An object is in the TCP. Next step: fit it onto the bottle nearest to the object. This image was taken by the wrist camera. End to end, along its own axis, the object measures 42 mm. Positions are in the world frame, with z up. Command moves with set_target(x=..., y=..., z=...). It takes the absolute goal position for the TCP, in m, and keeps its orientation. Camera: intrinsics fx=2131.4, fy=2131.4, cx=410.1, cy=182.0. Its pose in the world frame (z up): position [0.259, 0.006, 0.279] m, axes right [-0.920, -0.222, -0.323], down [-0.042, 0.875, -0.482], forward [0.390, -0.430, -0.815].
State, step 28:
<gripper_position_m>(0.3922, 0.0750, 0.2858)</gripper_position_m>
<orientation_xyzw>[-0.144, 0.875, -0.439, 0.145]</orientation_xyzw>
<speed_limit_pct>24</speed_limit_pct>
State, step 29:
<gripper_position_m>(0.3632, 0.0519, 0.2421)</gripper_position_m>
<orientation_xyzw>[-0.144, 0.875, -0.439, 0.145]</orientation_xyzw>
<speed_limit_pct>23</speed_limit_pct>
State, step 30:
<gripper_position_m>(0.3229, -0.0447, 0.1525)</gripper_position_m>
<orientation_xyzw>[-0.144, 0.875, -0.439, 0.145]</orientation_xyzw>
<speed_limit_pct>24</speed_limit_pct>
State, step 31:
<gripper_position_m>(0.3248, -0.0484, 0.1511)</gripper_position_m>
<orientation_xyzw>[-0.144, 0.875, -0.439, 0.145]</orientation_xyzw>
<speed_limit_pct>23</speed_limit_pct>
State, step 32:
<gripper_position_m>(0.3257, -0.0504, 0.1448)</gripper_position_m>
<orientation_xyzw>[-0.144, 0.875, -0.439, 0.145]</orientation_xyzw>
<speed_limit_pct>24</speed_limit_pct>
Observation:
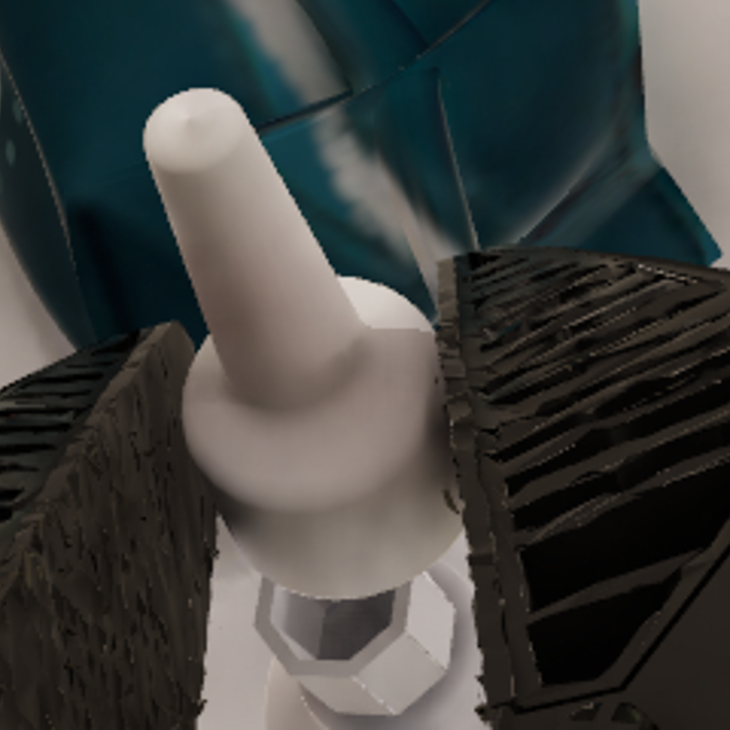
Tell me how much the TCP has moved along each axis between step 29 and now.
(-0.0375, -0.1023, -0.0973)

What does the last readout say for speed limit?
24%

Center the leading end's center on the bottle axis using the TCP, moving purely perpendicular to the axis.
set_target(x=0.3368, y=-0.0490, z=0.1448)

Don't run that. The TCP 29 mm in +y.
set_target(x=0.3257, y=-0.0214, z=0.1448)
